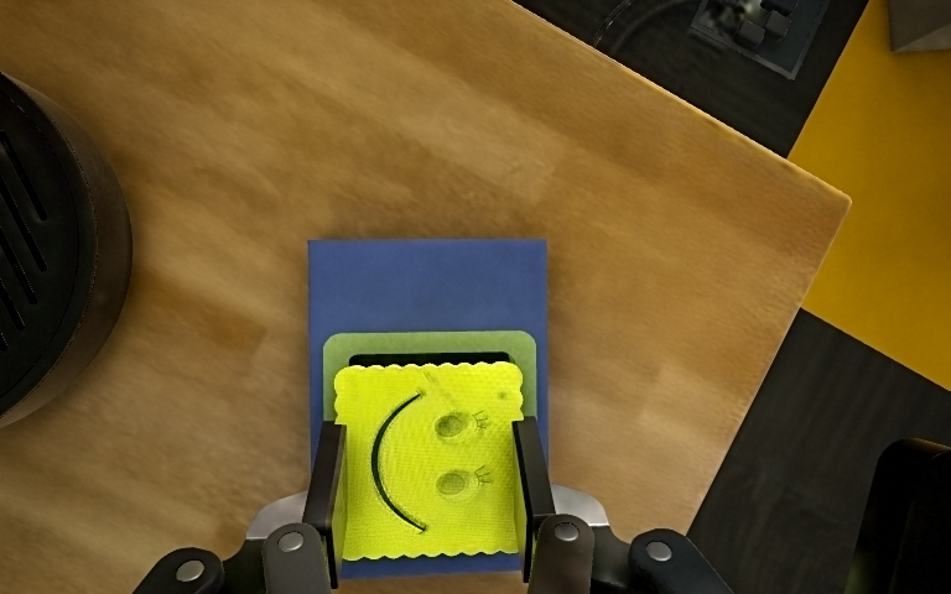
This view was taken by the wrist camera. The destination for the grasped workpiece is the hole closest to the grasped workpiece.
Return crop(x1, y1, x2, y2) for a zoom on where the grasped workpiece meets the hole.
crop(280, 270, 590, 580)
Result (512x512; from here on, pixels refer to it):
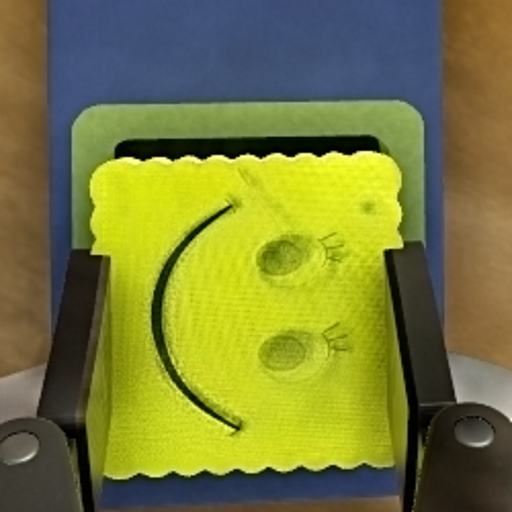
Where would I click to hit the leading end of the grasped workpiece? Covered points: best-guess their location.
x=250, y=293
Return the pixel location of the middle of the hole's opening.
x=251, y=277
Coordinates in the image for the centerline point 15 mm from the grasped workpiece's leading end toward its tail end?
x=249, y=307
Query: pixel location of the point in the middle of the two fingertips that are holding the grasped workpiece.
x=249, y=284
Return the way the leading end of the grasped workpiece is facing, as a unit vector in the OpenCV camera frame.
[-0.06, 0.07, 1.00]
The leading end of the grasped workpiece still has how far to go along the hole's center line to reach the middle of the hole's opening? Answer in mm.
Hard to tell from nearly end-on: roughly 0 to 11 mm. A look from the side would settle it.
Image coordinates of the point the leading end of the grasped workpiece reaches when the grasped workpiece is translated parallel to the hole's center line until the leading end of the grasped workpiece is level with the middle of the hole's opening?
x=249, y=289
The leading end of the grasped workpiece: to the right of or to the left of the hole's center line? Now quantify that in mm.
0 mm
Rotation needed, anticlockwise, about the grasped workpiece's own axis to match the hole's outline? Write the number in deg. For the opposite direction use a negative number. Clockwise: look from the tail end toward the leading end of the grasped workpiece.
-1
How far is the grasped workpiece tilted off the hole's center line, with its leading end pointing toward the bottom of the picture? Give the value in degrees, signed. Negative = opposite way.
5
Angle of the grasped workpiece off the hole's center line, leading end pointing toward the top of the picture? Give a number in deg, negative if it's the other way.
-5
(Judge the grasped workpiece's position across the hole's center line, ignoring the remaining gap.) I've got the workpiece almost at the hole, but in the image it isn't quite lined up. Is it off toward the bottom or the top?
bottom
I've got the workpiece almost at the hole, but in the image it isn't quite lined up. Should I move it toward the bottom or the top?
top
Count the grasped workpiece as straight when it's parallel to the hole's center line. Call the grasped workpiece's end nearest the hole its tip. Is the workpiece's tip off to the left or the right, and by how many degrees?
The right, 2°
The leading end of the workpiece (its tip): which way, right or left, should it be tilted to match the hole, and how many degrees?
Left, 2°
